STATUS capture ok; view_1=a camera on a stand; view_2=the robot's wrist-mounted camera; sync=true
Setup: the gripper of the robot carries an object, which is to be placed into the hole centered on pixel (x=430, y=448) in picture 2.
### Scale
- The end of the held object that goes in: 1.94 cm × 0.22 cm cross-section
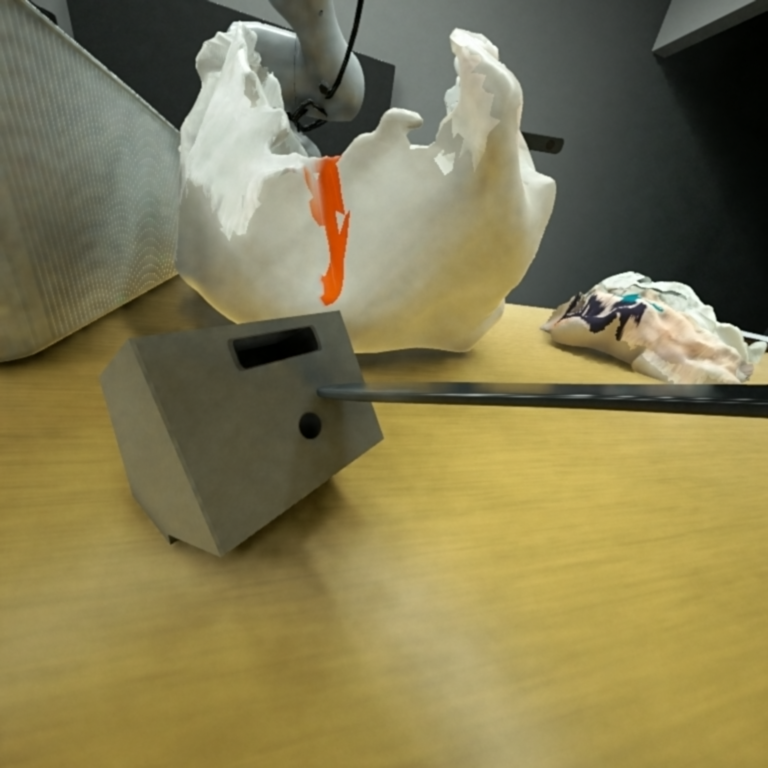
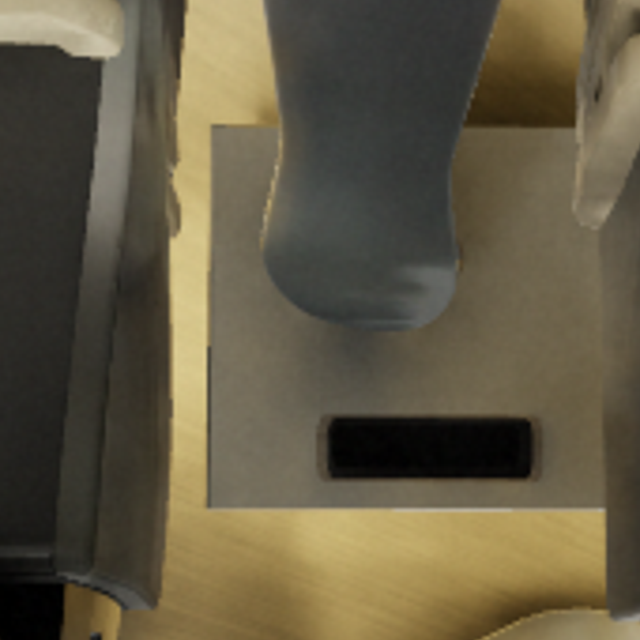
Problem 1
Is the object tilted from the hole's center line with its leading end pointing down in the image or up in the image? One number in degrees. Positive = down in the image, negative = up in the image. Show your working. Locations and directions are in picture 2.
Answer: Leading end at [358, 320]
50 mm back along its center line: [365, 197]
If it were straight, that would be at [351, 307]
The difference has a component of 110.9 px up in the image
At about 11.61 px/mm, that's 110.9 / 11.61 = 9.6 mm
Its back end leans asin(9.6 / 50) = 11° that way, so its leading end points down in the image
So: 11

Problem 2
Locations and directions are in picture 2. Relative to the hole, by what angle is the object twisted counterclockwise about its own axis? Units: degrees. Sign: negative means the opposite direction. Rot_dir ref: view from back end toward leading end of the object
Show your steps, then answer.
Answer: Across its leading end, its midline runs from [323, 315] to [393, 326]
Matched to the hole, that would run from [322, 320] to [394, 321]
So it's rolled about 9° clockwise
So: -9

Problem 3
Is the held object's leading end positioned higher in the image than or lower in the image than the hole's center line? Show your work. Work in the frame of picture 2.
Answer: Leading end at [358, 320], hole at [430, 448]
Gap along the axis ≈ 0.5 mm
Pushed straight in, it lands at [358, 321]
Its miss has a component of 127.8 px up in the image
Scale that way ≈ 8.51 px/mm
Offset = 127.8 / 8.51 = 15.0 mm
So: higher

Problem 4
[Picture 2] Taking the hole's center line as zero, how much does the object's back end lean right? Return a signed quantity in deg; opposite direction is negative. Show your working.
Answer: Leading end at [358, 320]
50 mm back along its center line: [365, 197]
If it were straight, that would be at [351, 307]
The difference has a component of 14.0 px right
At about 11.64 px/mm, that's 14.0 / 11.64 = 1.2 mm
Its back end leans asin(1.2 / 50) = 1° that way, so its leading end points left
So: 1

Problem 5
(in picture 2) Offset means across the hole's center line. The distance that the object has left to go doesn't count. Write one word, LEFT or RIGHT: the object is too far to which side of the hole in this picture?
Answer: LEFT

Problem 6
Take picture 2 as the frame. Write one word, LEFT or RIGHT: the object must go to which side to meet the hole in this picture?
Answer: RIGHT
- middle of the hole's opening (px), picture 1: [280, 345]
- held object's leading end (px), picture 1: [325, 389]
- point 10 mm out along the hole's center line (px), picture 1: [302, 334]
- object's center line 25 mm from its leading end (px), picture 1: [395, 391]
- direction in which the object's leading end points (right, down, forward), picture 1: [-0.78, 0.00, 0.62]
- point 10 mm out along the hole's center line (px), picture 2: [433, 454]
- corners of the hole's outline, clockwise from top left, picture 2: [326, 417], [533, 418], [533, 479], [326, 479]
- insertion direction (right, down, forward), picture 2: [-0.02, 0.06, 1.00]
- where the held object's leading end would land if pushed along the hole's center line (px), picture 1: [323, 389]
